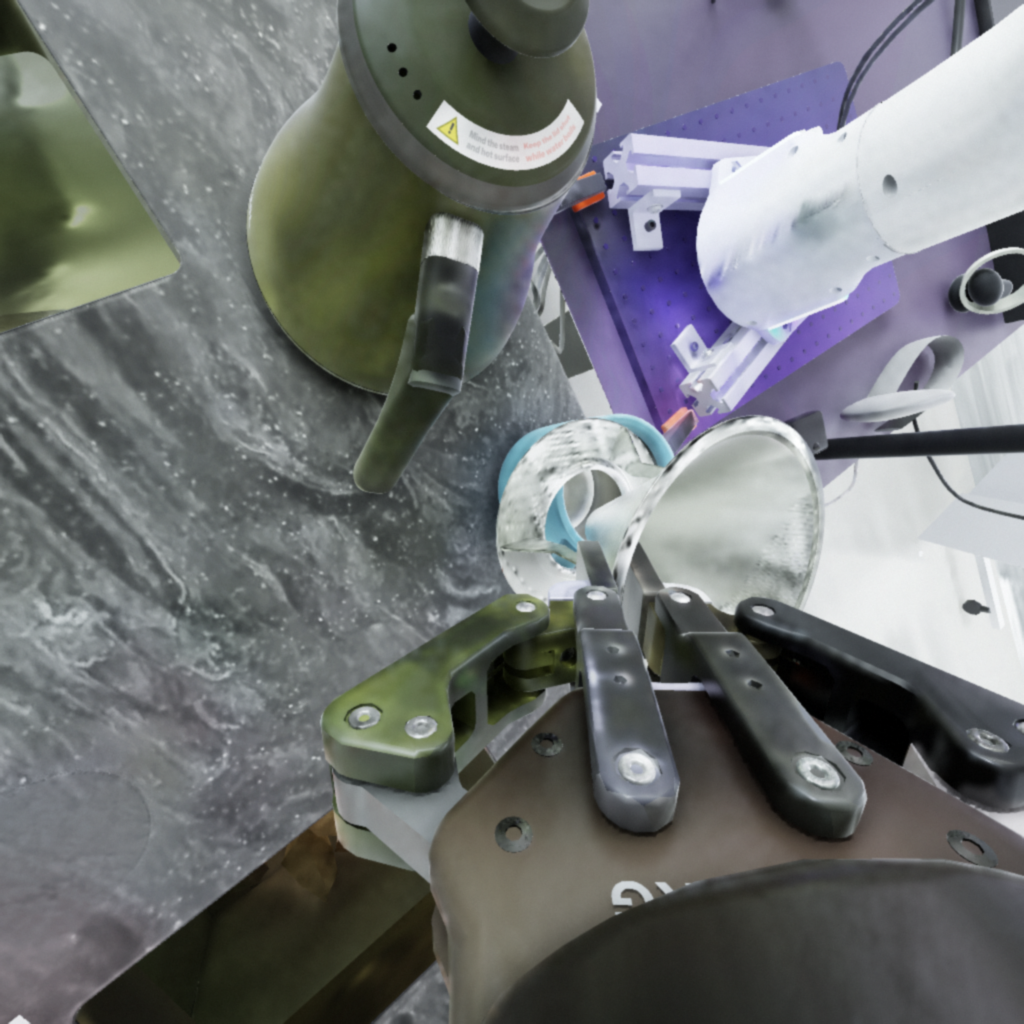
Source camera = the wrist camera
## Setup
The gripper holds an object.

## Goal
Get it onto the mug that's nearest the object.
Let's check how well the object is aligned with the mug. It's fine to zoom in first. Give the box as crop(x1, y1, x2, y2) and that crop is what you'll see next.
crop(360, 280, 830, 750)
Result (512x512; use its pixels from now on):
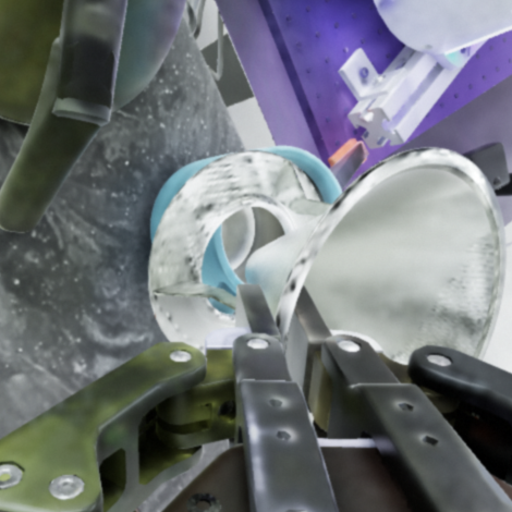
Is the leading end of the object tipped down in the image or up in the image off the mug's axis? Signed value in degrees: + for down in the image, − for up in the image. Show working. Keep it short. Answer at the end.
Leading end at (244, 261)
50 mm back along its center line: (328, 294)
If it were straight, that would be at (319, 268)
The difference has a component of 25.9 px down in the image
At about 2.74 px/mm, that's 25.9 / 2.74 = 9.5 mm
Its tail end leans asin(9.5 / 50) = 11° that way, so its leading end points up in the image
Final answer: -11
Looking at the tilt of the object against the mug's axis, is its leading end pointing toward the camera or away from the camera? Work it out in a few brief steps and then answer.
If it were straight, the object would be seen about 33° from end-on
It's seen about 41° from end-on
Its tail end leans 41 - 33 = 8° away from the camera, so its leading end points toward the camera
Final answer: toward
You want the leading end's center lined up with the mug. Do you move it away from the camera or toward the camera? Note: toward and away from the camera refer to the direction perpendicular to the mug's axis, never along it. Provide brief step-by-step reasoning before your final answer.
Leading end at (244, 261), mug at (286, 227)
Gap along the axis ≈ 16.2 mm
Pushed straight on, it lands at (225, 259)
Its miss has a component of 59.4 px toward the camera
Scale that way ≈ 1.73 px/mm
Offset = 59.4 / 1.73 = 34.3 mm
Final answer: away
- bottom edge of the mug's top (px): (282, 309)
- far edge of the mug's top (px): (350, 231)
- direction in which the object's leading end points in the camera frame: [-0.50, -0.23, 0.84]
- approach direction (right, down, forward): [-0.41, -0.04, 0.91]
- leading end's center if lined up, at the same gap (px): (308, 227)
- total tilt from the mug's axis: 13 deg
